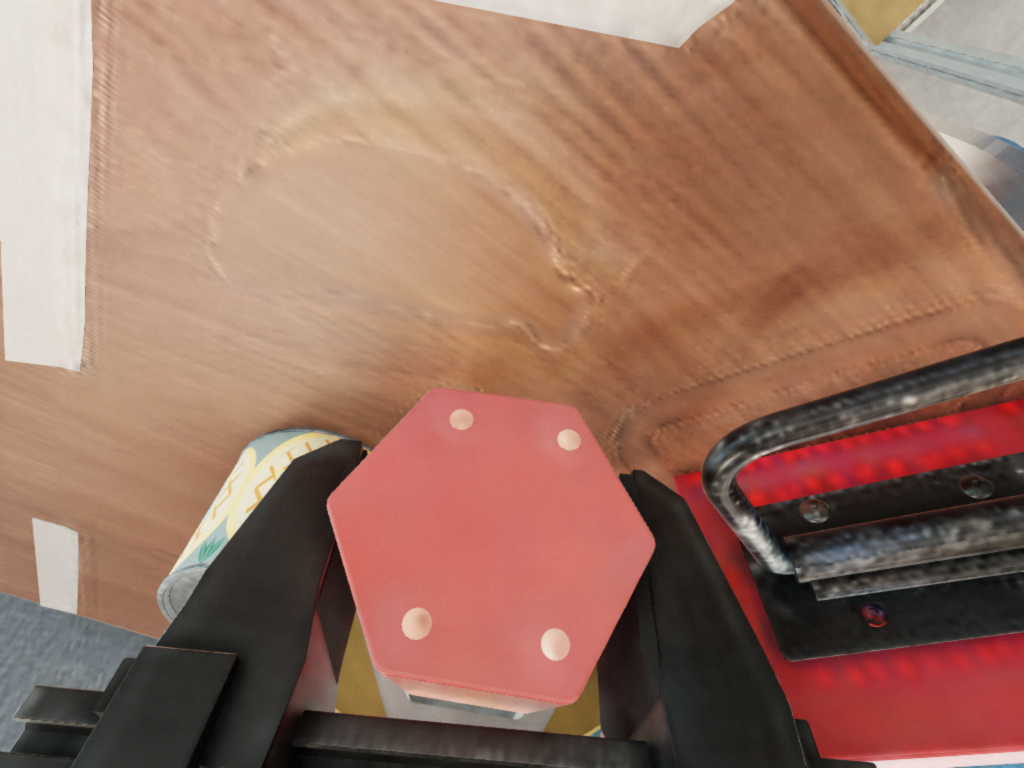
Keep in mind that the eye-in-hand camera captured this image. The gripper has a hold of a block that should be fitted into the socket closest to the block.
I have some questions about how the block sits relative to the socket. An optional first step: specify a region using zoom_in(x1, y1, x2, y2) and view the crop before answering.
zoom_in(280, 378, 670, 768)
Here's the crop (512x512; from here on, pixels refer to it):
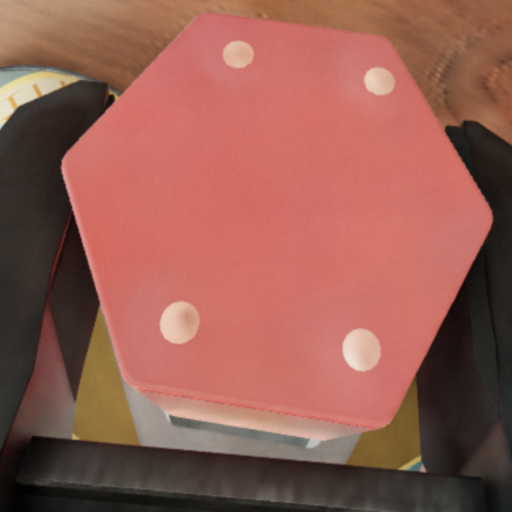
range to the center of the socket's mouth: 12.1 cm
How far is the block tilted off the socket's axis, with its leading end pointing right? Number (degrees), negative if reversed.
1.1
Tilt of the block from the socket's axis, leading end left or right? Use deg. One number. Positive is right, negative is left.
1.1
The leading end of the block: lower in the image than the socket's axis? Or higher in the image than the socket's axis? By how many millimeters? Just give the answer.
lower, 0.5 mm
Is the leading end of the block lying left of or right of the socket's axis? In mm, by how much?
right, 0.1 mm
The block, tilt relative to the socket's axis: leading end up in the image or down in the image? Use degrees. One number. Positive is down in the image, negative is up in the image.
-2.5
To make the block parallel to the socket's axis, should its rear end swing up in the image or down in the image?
up
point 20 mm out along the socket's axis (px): (265, 267)
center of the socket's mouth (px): (257, 302)
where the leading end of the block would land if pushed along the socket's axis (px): (258, 305)
